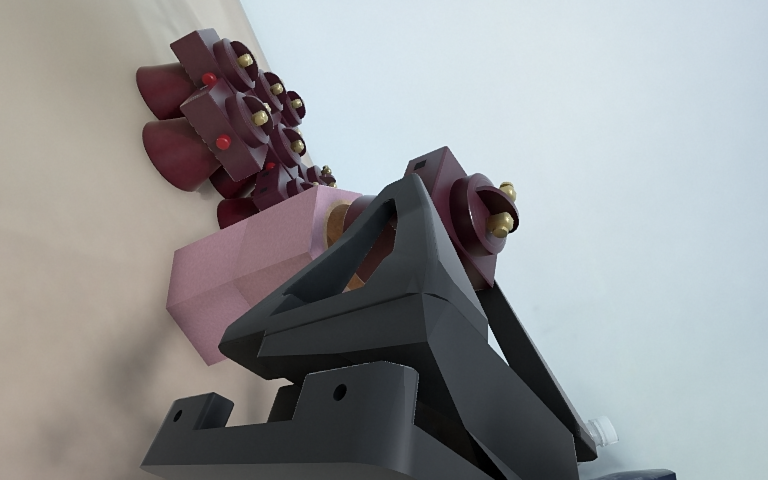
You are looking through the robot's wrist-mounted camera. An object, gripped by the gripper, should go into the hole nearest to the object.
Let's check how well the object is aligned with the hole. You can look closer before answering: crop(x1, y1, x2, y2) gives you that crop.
crop(310, 80, 580, 350)
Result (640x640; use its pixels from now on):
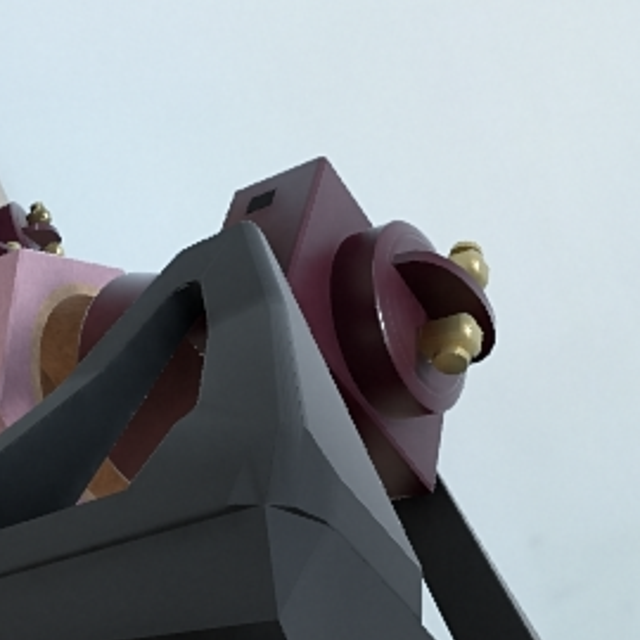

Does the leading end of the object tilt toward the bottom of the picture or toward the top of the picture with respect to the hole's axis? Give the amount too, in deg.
Up, 3.4°

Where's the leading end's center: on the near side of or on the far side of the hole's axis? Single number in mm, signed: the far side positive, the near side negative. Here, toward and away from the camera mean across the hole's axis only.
-0.1

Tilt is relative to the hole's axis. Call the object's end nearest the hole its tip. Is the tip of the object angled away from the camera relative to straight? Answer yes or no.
yes

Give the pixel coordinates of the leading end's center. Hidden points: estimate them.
(160, 385)

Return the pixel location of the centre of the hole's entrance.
(114, 402)

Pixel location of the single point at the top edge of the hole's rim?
(76, 294)

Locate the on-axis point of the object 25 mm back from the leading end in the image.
(268, 356)

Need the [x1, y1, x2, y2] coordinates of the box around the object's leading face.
[75, 272, 230, 501]

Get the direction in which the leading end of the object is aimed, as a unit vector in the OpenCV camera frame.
[-0.76, 0.20, 0.62]

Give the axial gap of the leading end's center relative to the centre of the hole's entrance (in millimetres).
11.0 mm

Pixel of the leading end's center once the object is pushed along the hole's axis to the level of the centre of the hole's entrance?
(113, 401)

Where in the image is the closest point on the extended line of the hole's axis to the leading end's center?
(160, 386)
